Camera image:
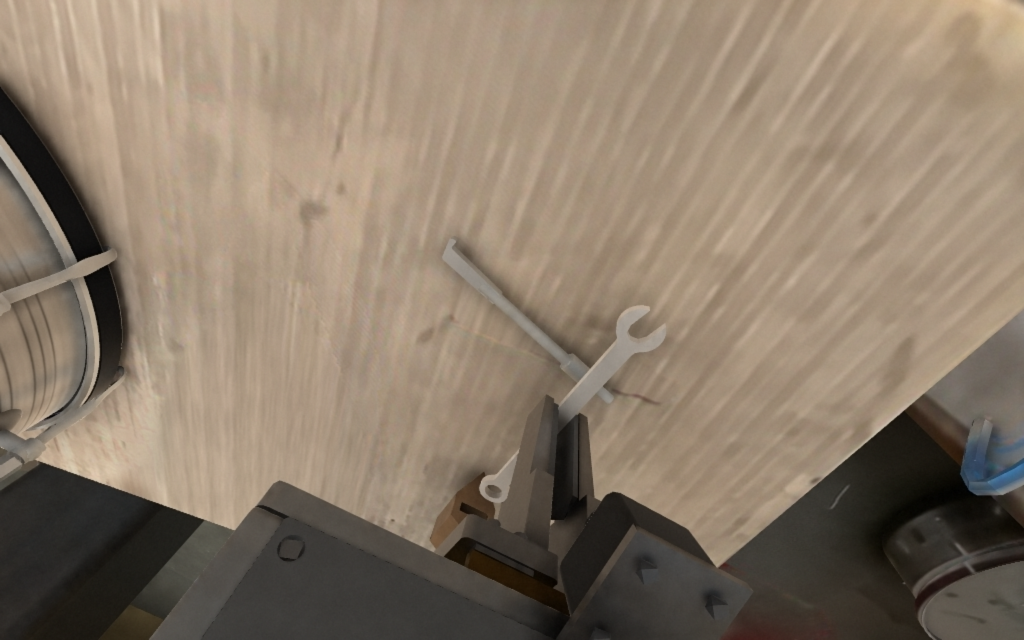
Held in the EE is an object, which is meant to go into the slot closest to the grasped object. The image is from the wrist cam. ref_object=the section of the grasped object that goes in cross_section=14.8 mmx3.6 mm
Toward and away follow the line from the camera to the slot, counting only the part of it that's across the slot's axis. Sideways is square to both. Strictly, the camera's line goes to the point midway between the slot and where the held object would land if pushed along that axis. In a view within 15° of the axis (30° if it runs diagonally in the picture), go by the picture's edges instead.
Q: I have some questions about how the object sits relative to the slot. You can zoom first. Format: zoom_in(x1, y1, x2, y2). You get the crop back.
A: zoom_in(420, 450, 520, 550)
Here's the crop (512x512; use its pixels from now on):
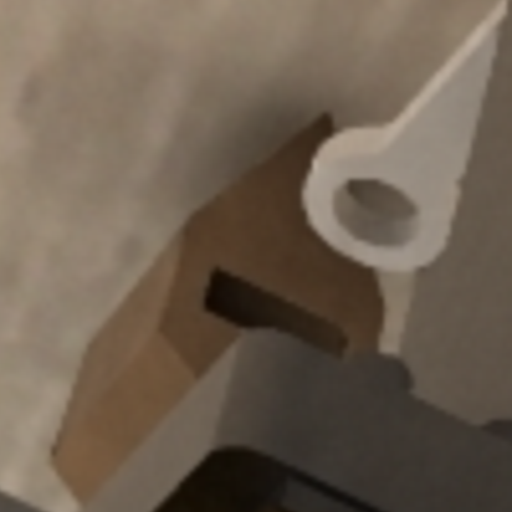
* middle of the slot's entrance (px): x=276, y=319
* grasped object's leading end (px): x=346, y=237
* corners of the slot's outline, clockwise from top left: x=214, y=265, x=349, y=331, x=339, y=374, x=201, y=307
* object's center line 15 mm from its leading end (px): x=418, y=157
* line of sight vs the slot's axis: 38°
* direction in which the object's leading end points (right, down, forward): [-0.49, 0.72, 0.49]
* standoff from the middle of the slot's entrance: 19.6 mm
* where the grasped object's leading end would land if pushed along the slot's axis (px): x=260, y=336
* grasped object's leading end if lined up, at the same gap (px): x=362, y=221

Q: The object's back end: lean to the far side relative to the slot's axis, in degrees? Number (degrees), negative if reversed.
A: 0

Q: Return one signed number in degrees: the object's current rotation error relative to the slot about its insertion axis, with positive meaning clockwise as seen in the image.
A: 7

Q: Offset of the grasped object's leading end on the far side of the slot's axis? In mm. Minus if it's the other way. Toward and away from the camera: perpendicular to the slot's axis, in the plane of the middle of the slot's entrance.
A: -2.9

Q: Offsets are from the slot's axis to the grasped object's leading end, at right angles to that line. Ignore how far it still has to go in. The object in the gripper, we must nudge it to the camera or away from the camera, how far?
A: Away from the camera, 2.9 mm.
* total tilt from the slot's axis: 1°
